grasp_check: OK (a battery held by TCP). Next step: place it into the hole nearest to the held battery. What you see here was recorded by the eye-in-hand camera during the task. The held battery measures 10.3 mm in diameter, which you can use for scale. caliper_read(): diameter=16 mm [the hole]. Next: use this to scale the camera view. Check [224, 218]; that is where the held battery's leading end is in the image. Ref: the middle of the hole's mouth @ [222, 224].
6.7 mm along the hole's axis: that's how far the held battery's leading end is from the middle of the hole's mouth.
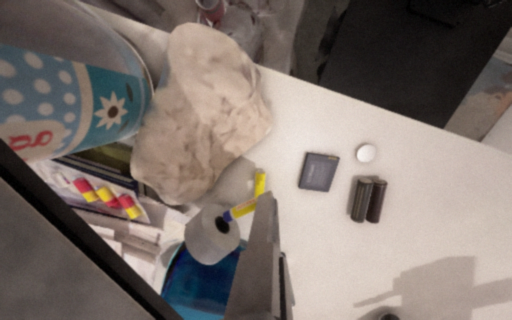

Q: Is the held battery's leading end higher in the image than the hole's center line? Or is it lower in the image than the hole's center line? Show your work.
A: Leading end at [224, 218], hole at [222, 224]
Gap along the axis ≈ 6.7 mm
Pushed straight in, it lands at [219, 222]
Its miss has a component of 4.0 px toward the top of the picture
Scale that way ≈ 1.09 px/mm
Offset = 4.0 / 1.09 = 3.7 mm
So: Higher
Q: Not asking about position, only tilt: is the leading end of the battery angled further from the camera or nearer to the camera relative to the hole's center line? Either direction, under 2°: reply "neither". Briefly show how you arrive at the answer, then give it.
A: Leading end at [224, 218]
30 mm back along its center line: [252, 204]
If it were straight, that would be at [247, 198]
The difference has a component of 2.0 px further from the camera
At about 0.48 px/mm, that's 2.0 / 0.48 = 4.2 mm
Its rear end leans asin(4.2 / 30) = 8° that way, so its leading end points nearer to the camera
So: Nearer
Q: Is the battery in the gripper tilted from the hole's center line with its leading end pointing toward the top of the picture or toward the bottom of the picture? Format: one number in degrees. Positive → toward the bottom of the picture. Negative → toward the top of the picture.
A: -15
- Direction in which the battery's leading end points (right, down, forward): [-0.89, 0.44, 0.13]
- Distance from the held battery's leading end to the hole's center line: 4.0 mm
